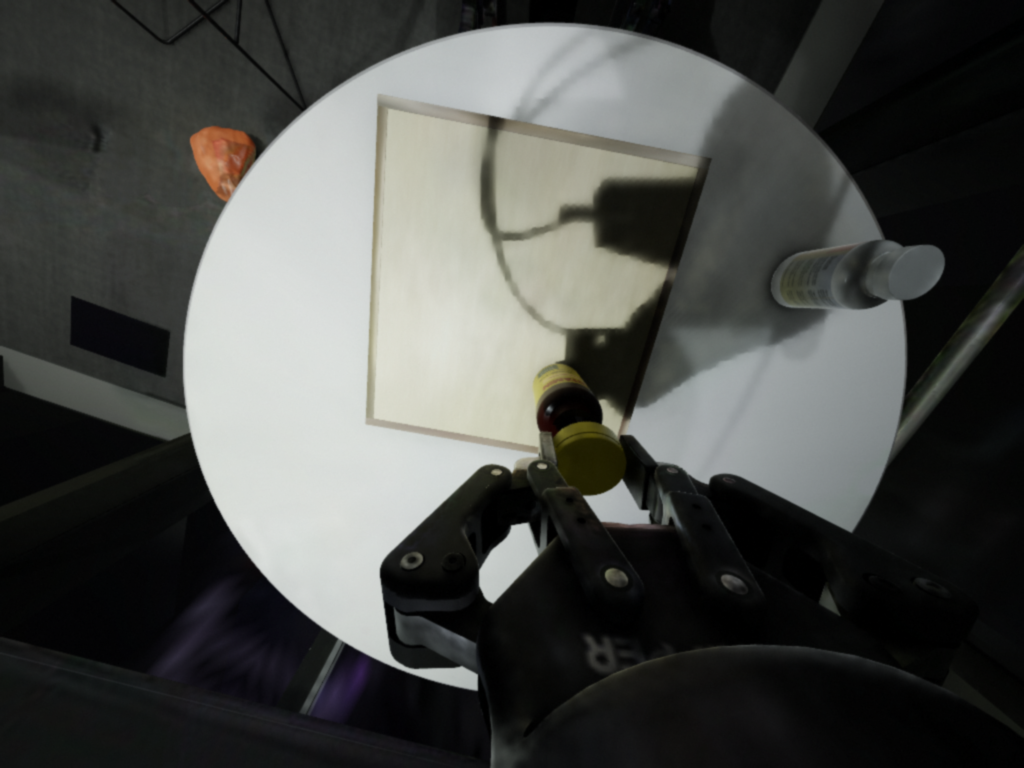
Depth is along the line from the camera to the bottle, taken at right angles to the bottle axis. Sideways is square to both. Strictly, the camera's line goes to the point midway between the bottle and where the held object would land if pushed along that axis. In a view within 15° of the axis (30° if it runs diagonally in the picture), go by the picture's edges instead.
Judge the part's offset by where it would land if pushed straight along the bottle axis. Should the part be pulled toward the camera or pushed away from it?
pushed
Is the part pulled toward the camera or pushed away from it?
pulled
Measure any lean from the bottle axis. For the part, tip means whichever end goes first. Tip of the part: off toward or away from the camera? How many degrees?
Toward, 7°
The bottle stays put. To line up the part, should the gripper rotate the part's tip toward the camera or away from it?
Rotate the tip 7° away from the camera.
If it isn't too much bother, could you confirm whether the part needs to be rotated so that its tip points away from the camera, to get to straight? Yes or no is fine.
Yes
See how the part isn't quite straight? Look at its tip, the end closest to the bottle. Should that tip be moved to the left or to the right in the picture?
Left
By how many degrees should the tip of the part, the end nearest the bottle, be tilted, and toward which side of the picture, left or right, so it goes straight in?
5° to the left
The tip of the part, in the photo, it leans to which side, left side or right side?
right
